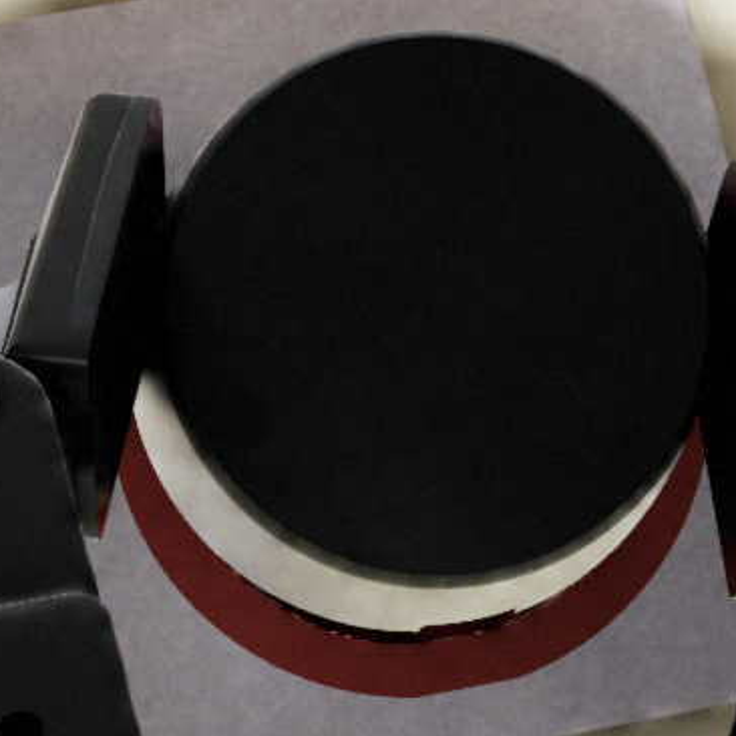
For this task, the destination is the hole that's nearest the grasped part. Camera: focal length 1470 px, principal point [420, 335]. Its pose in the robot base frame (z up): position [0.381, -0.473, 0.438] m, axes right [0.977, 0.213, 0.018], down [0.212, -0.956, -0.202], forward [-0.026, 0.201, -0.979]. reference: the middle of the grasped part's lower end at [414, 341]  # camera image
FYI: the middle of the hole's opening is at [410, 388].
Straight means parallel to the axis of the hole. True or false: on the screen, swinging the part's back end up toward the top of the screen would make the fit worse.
False
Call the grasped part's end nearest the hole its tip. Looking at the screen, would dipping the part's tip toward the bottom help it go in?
Yes
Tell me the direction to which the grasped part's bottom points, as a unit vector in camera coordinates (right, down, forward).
[-0.06, 0.09, 0.99]
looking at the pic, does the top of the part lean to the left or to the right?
right
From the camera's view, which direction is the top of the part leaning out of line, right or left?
Right
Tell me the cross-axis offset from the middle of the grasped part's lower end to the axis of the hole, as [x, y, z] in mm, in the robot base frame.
[-0.2, 0.7, 0.0]
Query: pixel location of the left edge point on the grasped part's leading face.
[127, 339]
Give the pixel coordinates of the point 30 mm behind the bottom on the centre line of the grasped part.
[433, 311]
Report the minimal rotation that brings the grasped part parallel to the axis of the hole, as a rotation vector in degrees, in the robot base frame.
[-6, -4, 0]
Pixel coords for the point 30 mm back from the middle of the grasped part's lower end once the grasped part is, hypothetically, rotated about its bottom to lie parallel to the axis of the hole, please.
[419, 275]
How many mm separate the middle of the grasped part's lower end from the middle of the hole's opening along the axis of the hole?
Hard to tell when looking along the axis: probably 31 to 51 mm. A side view would help.
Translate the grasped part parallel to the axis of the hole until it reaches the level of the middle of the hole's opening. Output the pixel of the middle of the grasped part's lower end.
[411, 393]
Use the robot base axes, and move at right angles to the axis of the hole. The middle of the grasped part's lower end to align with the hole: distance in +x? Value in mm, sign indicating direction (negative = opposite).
-0.2
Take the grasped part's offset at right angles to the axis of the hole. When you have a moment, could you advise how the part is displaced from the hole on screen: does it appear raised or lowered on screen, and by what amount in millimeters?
Lowered, 0.7 mm
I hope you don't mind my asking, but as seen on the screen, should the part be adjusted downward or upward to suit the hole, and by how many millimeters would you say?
Upward, 0.7 mm
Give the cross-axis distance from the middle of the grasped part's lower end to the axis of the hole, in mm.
0.7 mm
